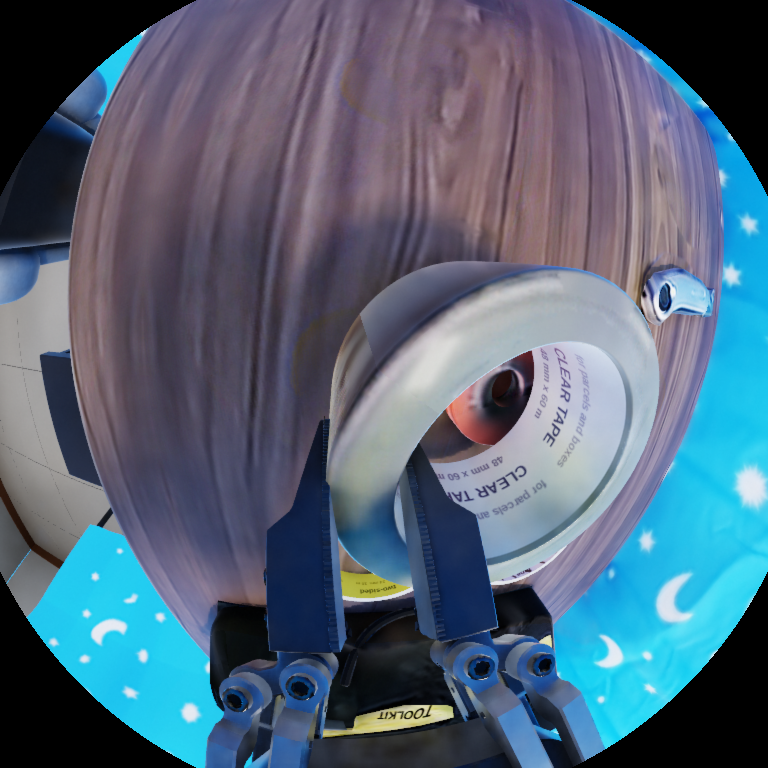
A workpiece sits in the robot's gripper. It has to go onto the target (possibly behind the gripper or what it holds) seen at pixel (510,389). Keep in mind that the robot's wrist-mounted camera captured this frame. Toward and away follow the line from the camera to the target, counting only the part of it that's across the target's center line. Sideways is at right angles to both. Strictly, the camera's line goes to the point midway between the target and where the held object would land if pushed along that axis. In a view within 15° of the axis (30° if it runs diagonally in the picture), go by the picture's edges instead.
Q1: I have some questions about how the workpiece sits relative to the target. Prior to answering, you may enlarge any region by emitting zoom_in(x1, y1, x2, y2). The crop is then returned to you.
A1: zoom_in(150, 150, 600, 600)
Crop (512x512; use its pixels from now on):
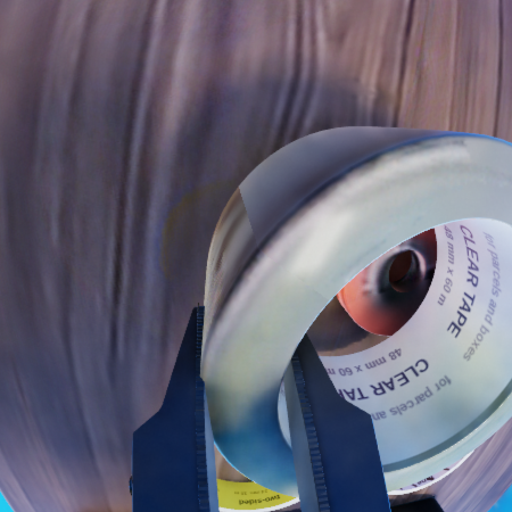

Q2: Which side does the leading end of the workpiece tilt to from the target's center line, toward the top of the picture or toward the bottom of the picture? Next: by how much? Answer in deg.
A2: up, 3°

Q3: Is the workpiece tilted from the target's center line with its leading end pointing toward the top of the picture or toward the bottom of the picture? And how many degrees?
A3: up, 3°

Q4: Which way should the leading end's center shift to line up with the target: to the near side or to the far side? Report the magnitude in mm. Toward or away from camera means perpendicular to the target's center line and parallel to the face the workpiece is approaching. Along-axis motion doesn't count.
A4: far side, 29 mm

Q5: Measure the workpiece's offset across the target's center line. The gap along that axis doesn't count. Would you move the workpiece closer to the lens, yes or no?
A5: No
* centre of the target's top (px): [409, 272]
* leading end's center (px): [353, 274]
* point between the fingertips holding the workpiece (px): [239, 306]
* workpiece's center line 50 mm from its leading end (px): [414, 347]
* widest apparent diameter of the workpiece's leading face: 275 px
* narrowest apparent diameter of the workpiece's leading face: 239 px
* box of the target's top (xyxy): [342, 199, 464, 337]
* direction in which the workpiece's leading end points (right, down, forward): [-0.13, -0.39, 0.91]
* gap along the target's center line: 9 mm
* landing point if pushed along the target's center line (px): [345, 267]
